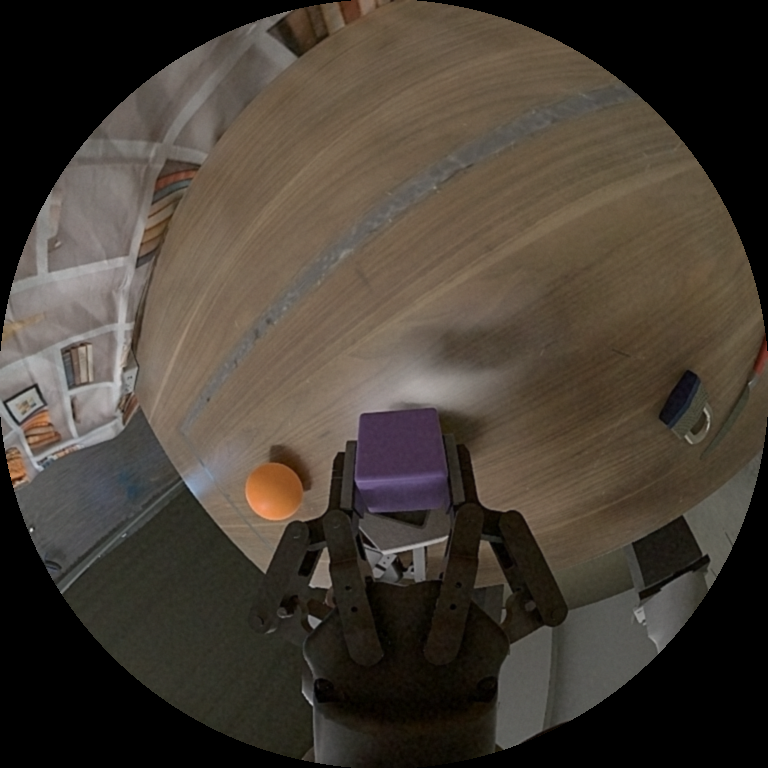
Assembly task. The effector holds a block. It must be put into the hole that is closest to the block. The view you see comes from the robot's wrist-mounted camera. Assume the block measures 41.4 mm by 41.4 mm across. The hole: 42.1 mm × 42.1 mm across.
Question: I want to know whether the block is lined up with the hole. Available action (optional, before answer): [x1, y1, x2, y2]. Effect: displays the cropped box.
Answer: [310, 410, 470, 570]
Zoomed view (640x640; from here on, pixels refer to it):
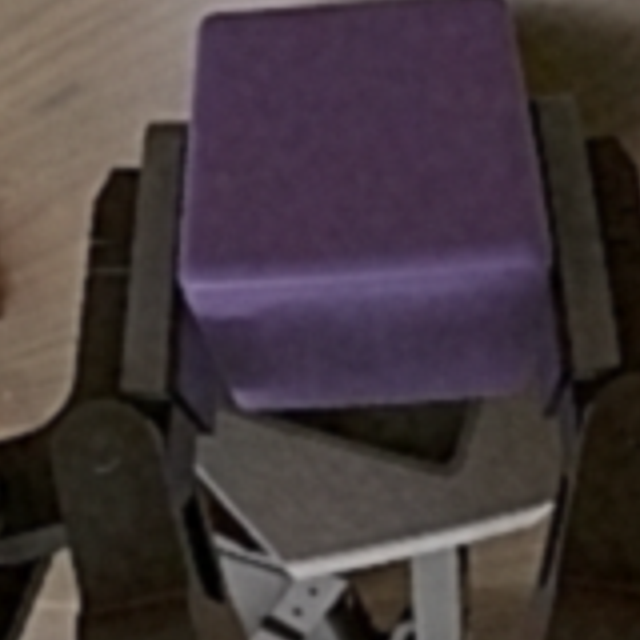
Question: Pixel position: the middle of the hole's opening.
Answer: (368, 325)
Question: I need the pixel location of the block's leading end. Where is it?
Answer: (376, 281)
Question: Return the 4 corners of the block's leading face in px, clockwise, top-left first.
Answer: (245, 177), (497, 158), (528, 394), (237, 413)
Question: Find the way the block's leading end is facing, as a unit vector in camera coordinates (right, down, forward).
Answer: [0.12, 0.74, 0.66]
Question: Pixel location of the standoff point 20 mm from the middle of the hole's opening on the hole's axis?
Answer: (365, 287)
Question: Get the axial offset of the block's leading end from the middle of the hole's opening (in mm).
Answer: 30 mm
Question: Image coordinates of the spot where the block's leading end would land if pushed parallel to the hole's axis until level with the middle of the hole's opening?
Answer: (378, 338)
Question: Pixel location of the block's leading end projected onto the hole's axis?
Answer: (364, 265)
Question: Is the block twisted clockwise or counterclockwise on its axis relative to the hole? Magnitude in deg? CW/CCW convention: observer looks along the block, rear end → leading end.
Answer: Counterclockwise, 20 degrees
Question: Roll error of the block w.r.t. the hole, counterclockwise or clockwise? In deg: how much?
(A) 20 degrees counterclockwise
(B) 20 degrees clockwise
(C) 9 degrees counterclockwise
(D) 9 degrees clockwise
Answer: A
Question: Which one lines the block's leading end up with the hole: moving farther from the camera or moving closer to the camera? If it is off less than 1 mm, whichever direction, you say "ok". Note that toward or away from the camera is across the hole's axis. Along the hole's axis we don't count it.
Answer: Farther
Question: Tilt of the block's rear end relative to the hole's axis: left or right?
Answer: Left
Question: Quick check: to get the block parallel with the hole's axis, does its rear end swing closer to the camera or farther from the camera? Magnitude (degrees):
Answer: Closer, 7 degrees
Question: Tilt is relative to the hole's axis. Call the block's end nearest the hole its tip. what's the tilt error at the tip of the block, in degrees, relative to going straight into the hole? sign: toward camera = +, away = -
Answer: +7°
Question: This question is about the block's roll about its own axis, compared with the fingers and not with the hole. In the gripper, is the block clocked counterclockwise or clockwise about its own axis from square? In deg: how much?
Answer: Counterclockwise, 1 degree
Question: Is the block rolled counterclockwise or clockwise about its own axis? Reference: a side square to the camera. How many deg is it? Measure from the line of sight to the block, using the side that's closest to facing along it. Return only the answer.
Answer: Clockwise, 4 degrees
